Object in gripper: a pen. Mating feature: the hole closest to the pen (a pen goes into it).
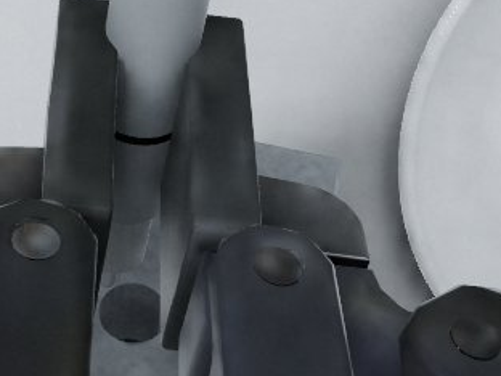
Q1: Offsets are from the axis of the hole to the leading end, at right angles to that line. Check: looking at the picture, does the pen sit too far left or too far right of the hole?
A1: Too far left

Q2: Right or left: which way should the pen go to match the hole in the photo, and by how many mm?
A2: Right, 4 mm

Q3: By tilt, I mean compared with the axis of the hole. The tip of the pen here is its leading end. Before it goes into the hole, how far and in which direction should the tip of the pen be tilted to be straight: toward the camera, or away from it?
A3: 10° away from the camera

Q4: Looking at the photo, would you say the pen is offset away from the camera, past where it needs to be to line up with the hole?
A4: Yes

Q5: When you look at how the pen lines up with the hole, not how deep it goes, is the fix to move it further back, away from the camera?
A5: No

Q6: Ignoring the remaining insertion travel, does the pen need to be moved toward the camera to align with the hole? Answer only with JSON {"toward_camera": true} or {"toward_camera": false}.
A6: {"toward_camera": true}

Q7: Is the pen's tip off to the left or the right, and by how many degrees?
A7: The left, 4°

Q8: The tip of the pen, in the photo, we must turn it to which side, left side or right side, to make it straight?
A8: right
